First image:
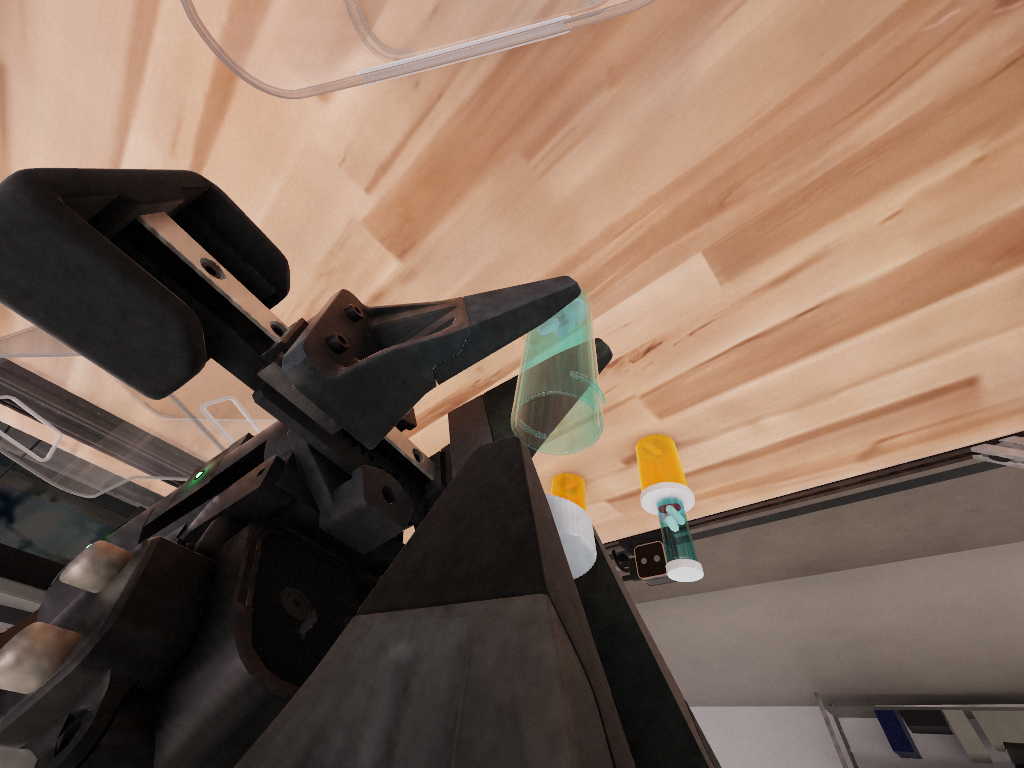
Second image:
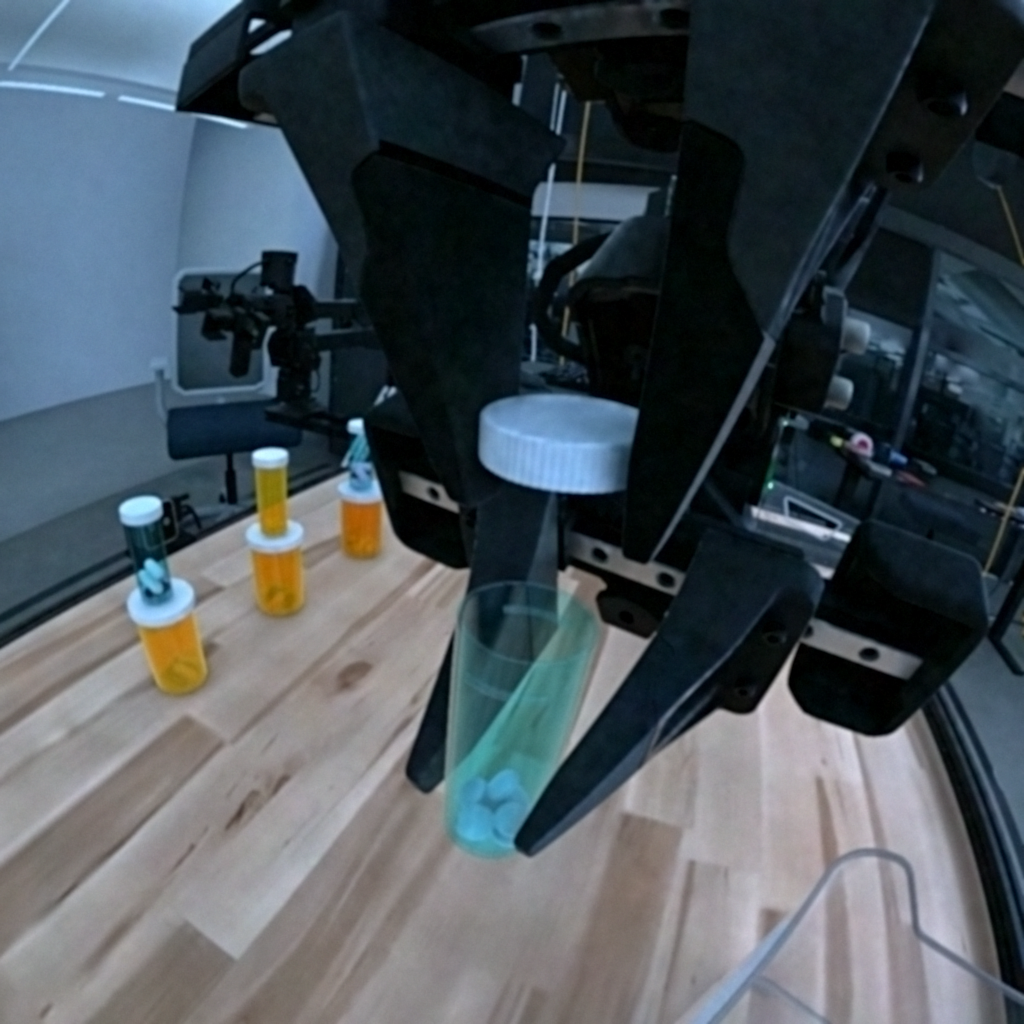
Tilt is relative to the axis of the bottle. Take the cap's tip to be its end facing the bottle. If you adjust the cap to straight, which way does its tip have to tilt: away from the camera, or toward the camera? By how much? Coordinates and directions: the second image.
Toward the camera, 4 degrees
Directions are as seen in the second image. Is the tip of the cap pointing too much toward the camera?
No
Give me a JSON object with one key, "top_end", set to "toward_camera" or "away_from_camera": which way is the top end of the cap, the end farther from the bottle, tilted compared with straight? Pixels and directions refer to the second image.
{"top_end": "toward_camera"}
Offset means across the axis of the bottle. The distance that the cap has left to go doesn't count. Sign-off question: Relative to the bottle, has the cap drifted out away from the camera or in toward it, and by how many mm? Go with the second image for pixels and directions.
Out away from the camera, 6.5 mm
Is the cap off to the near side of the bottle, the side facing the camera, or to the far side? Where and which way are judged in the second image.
far
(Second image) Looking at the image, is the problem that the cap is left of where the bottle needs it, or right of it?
It's right of it.
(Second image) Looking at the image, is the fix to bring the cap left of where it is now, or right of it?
The fix is to bring it left.
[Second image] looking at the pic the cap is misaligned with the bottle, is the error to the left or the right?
to the right
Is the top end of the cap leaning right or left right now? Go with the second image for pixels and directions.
Left
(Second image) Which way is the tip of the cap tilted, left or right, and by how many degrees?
Right, 5 degrees
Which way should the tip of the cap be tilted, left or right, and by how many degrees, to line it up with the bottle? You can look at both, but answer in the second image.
Left, 5 degrees
